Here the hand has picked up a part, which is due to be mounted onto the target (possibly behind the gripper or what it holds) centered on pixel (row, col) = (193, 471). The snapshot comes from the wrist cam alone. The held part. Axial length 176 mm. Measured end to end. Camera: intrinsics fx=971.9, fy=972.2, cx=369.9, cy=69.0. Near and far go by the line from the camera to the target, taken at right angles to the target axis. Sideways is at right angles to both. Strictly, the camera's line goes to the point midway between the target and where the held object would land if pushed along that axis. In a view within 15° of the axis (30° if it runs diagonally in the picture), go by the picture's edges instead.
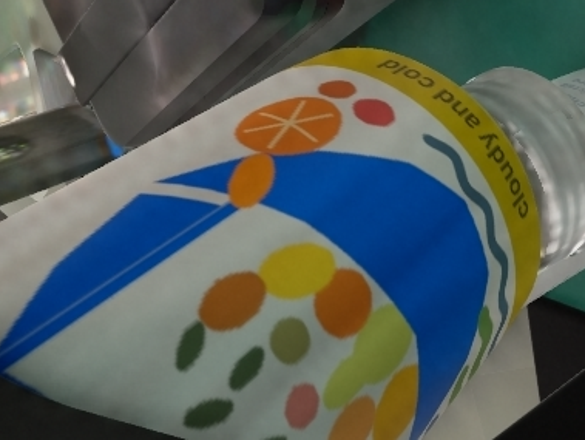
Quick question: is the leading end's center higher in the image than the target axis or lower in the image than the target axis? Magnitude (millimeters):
6.5 mm higher
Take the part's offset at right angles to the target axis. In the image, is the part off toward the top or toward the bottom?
Top
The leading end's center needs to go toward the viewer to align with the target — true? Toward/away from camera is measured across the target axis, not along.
yes
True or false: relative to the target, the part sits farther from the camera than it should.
True
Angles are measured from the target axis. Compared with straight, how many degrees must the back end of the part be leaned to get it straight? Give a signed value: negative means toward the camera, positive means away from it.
+12°
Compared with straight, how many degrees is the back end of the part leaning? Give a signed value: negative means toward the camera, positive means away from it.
-12°
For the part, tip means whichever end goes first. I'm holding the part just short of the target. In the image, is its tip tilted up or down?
Up
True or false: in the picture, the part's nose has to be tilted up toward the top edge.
False
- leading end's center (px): (402, 191)
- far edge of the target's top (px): (420, 218)
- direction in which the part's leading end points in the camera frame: [0.56, -0.35, 0.75]
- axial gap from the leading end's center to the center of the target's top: 9.0 mm
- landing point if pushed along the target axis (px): (435, 174)
